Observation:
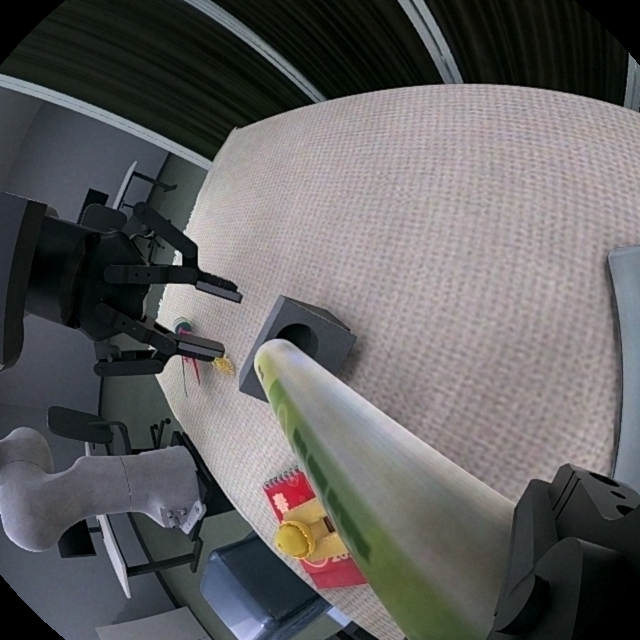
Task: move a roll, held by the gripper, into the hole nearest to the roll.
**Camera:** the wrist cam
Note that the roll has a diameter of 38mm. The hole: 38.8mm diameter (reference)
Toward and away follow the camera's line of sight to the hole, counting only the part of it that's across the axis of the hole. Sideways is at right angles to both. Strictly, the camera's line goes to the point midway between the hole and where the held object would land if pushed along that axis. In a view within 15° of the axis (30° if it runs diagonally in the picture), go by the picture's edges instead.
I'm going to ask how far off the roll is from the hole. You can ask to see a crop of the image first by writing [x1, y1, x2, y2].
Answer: [200, 260, 440, 500]
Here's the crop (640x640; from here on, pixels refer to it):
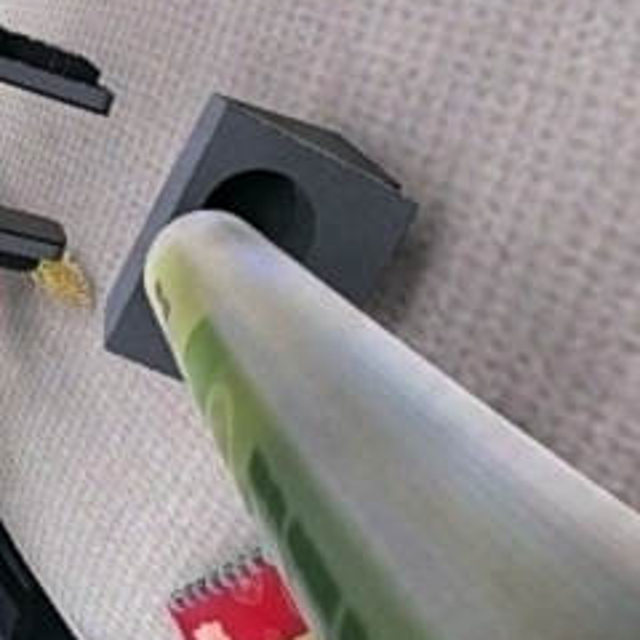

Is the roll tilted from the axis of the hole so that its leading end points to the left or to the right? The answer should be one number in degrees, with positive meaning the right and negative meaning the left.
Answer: -6.4

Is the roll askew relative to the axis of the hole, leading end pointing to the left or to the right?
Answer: Left

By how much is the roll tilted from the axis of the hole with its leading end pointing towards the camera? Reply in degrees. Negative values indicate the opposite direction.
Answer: -0.8

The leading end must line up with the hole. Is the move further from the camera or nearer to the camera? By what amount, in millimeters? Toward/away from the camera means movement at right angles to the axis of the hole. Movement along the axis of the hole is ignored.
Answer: Nearer, 0.6 mm

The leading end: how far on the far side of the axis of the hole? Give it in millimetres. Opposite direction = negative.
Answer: +0.6
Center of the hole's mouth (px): (257, 228)
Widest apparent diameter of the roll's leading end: 124 px
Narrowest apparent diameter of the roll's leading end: 118 px
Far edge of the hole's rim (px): (280, 279)
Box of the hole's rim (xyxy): [197, 169, 316, 284]
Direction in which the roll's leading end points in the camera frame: [-0.34, -0.11, 0.93]
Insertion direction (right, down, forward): [-0.24, -0.17, 0.95]
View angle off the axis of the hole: 17.9°

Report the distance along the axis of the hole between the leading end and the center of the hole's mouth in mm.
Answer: Hard to tell at this size: probably 0 to 25 mm. A closer look would help.
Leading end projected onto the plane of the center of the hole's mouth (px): (201, 256)
